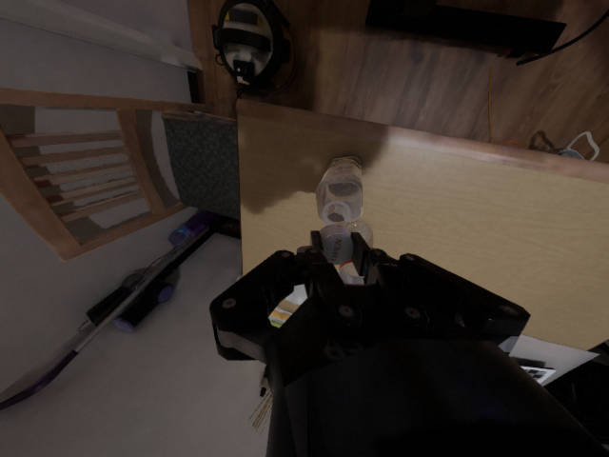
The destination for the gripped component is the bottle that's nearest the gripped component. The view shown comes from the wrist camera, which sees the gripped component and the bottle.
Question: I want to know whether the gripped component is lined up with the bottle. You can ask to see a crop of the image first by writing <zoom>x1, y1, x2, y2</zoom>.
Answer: <zoom>270, 170, 370, 270</zoom>
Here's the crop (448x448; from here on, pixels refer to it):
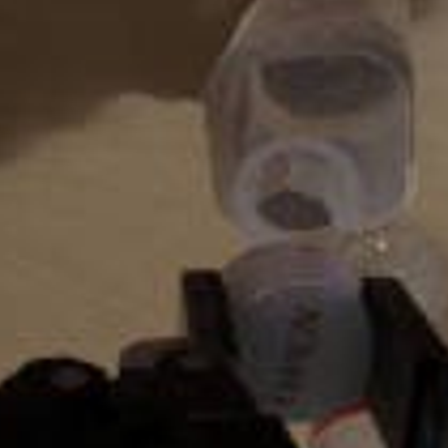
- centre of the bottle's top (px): [289, 232]
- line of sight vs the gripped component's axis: 25 degrees
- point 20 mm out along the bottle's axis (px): [280, 276]
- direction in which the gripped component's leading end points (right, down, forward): [0.00, -0.35, 0.94]
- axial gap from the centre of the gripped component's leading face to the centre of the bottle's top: 29.4 mm
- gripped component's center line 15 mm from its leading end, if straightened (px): [272, 352]
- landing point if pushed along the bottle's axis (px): [294, 243]
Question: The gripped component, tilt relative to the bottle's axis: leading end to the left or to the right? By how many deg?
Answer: left, 12 degrees
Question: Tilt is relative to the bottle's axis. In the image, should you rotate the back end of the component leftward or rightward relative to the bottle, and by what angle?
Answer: Leftward, 12°
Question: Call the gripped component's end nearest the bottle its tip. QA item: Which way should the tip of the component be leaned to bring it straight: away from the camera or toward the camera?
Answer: The tip should be leaned 11° toward the camera.
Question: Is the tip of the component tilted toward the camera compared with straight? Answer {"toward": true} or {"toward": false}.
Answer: {"toward": false}
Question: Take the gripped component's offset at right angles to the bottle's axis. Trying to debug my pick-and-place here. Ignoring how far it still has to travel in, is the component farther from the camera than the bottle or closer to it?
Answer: Farther
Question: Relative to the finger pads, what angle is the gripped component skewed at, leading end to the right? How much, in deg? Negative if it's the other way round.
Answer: 0
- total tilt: 17 degrees
